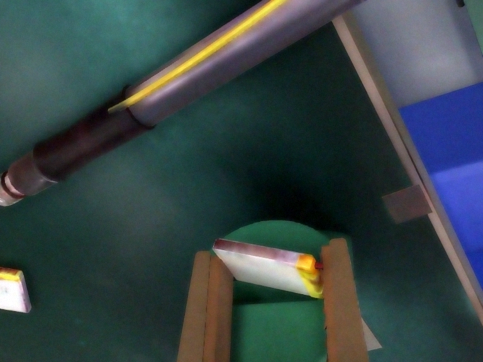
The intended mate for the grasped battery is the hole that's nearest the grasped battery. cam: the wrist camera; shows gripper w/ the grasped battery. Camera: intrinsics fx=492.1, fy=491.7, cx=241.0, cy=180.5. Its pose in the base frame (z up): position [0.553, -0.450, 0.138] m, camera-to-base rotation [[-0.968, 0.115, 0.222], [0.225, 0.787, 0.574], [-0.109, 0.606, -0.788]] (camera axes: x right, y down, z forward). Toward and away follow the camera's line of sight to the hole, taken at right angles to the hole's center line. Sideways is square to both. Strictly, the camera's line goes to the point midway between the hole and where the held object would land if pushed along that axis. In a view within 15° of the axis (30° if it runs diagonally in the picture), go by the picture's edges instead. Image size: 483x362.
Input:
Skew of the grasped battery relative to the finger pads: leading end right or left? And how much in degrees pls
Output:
0 degrees
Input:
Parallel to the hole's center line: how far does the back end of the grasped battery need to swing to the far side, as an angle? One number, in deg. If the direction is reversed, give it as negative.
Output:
-1
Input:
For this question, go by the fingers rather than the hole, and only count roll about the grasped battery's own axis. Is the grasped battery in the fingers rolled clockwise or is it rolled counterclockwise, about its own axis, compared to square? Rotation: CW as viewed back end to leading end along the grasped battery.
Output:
Clockwise
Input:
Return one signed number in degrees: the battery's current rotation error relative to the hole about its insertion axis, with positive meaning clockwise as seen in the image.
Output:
17
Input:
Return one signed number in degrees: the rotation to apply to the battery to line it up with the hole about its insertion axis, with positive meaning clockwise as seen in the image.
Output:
-17
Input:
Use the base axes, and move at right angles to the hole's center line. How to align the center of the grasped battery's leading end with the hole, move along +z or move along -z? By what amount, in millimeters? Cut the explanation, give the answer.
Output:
1.4 mm +z
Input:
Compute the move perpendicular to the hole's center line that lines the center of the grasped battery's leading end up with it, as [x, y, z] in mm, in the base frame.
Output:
[4.0, 0.4, 1.4]
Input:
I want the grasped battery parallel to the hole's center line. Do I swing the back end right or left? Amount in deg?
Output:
1 degree right
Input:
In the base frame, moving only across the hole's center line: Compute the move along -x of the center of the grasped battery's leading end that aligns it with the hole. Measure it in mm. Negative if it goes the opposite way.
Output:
-4.0
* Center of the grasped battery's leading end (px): (280, 284)
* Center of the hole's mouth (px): (266, 290)
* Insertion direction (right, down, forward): [0.25, 0.59, 0.77]
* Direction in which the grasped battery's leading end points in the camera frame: [0.26, 0.59, 0.76]
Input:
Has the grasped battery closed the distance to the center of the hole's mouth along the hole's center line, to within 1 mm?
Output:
Yes
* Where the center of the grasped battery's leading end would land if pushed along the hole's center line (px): (280, 285)
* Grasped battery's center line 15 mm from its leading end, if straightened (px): (269, 260)
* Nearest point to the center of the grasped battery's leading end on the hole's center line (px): (266, 290)
